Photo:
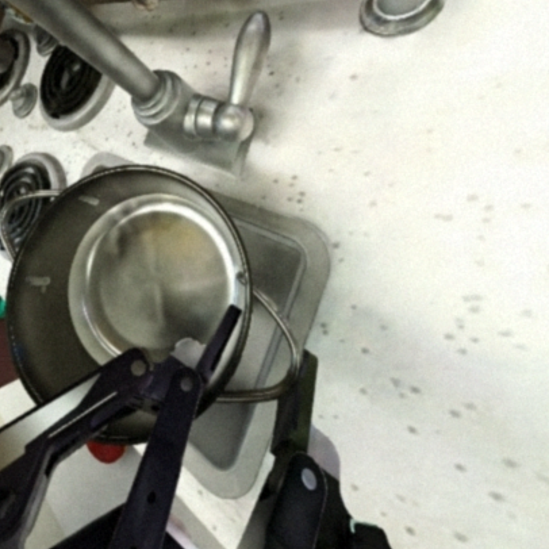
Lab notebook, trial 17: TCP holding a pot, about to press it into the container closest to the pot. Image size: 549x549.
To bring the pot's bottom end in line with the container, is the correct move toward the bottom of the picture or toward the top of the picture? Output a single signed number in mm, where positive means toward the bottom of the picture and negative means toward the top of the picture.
0.1
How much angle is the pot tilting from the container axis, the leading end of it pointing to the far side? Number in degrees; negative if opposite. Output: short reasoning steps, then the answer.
If it were straight, the pot would be seen about 36° from end-on
It's seen about 18° from end-on
Its back end leans 36 - 18 = 18° to the near side, so its leading end points to the far side
Answer: 18
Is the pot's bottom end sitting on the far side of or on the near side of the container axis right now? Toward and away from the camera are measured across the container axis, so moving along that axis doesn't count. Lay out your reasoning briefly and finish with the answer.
Leading end at (158, 278), container at (144, 281)
Gap along the axis ≈ 25.6 mm
Pushed straight in, it lands at (176, 274)
Its miss has a component of 32.7 px to the near side
Scale that way ≈ 1.0 px/mm
Offset = 32.7 / 1.0 = 32.7 mm
Answer: Near side
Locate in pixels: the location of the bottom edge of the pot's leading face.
(168, 361)
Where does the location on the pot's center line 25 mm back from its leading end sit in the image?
(145, 280)
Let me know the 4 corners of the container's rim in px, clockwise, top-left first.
(95, 161), (313, 248), (228, 482), (41, 301)
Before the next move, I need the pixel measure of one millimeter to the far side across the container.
0.9
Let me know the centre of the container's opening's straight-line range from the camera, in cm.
24.1 cm
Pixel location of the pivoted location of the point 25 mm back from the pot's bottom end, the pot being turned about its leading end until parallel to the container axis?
(134, 282)
